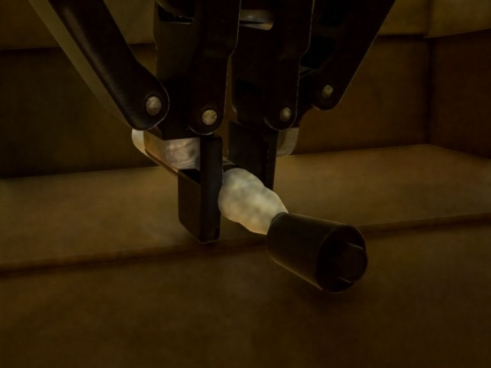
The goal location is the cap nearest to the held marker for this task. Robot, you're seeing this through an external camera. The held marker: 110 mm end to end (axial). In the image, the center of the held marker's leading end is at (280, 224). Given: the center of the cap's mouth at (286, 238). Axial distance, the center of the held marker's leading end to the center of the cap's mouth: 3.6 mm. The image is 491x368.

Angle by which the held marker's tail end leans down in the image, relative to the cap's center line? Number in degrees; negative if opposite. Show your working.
Leading end at (280, 224)
30 mm back along its center line: (231, 190)
If it were straight, that would be at (228, 205)
The difference has a component of 15.6 px up in the image
At about 2.85 px/mm, that's 15.6 / 2.85 = 5.5 mm
Its tail end leans asin(5.5 / 30) = 11° that way, so its leading end points down in the image
So: -11
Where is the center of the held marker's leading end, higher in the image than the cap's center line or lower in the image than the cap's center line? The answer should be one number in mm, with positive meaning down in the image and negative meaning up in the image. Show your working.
Leading end at (280, 224), cap at (286, 238)
Gap along the axis ≈ 3.6 mm
Pushed straight in, it lands at (287, 226)
Its miss has a component of 11.2 px up in the image
Scale that way ≈ 3.4 px/mm
Offset = 11.2 / 3.4 = 3.3 mm
So: -3.3
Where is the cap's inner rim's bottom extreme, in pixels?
(278, 261)
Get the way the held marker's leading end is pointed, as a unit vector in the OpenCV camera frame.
[0.51, 0.33, -0.79]
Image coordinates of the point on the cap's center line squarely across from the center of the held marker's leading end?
(279, 235)
